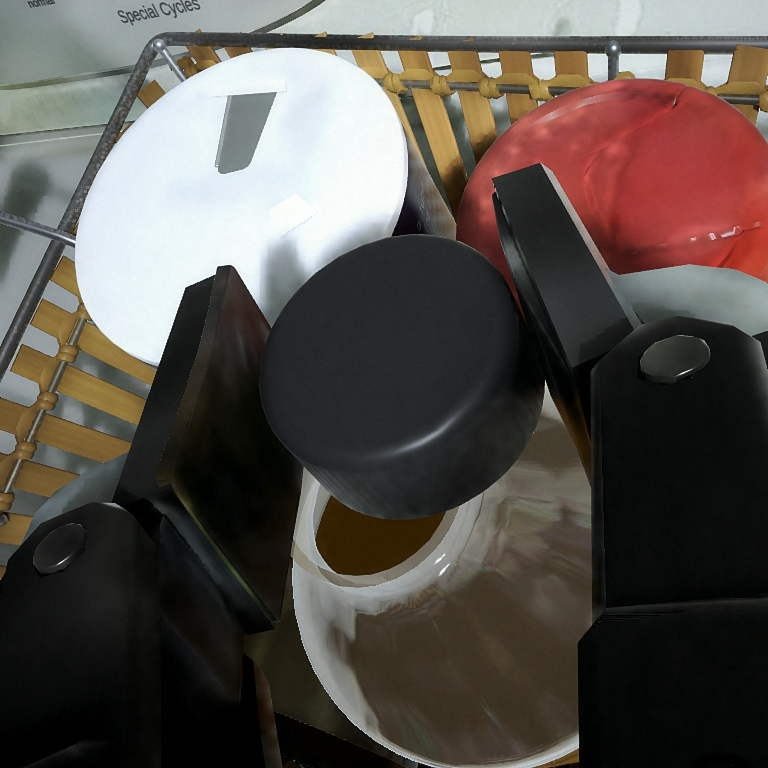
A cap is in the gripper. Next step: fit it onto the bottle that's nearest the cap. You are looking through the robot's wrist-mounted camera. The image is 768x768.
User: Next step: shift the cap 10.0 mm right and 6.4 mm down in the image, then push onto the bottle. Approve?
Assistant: Not yet. That move goes the wrong way. Swing the cap's tail end 8.7 degrees down in the image, pivoting on its leading end. Shift the cap 10.0 mm left and 6.4 mm down in the image. Then slide it straight on.

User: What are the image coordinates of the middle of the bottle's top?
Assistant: [364, 480]

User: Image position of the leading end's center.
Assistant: [420, 401]

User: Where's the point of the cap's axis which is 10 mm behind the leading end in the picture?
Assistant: [391, 355]

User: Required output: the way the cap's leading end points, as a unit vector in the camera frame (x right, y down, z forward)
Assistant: [0.35, 0.51, 0.79]

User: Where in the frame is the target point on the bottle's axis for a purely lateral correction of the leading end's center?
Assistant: [340, 462]

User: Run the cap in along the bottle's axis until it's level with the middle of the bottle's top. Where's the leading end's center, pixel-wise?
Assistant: [439, 423]

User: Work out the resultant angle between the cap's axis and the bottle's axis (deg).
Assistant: 8.8 degrees
